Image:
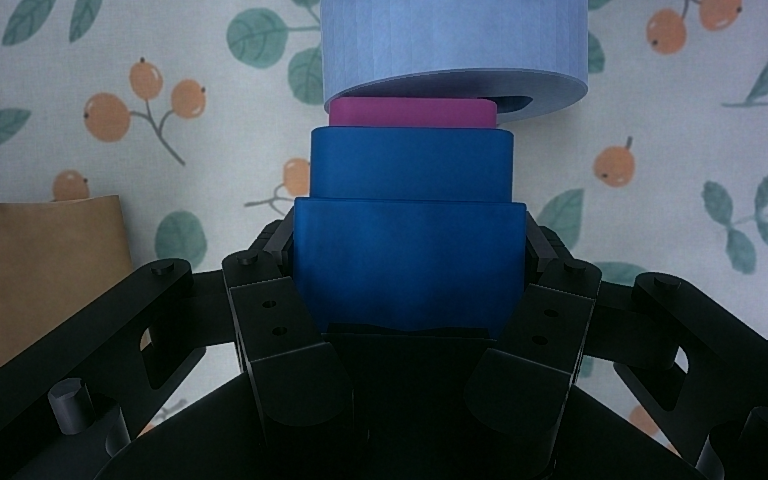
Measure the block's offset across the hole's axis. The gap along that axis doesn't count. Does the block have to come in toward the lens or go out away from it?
out
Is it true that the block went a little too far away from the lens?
No
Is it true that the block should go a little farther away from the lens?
Yes
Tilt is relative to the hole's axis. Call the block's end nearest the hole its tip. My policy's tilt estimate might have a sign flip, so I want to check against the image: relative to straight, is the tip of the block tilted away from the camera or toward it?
The tip is tilted away from the camera.
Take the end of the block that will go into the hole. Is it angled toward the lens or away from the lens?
Away from the lens
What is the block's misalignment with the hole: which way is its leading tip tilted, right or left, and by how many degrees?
Right, 3 degrees
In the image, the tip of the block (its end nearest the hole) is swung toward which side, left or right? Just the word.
right
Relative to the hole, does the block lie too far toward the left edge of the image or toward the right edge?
It lies too far toward the left edge.
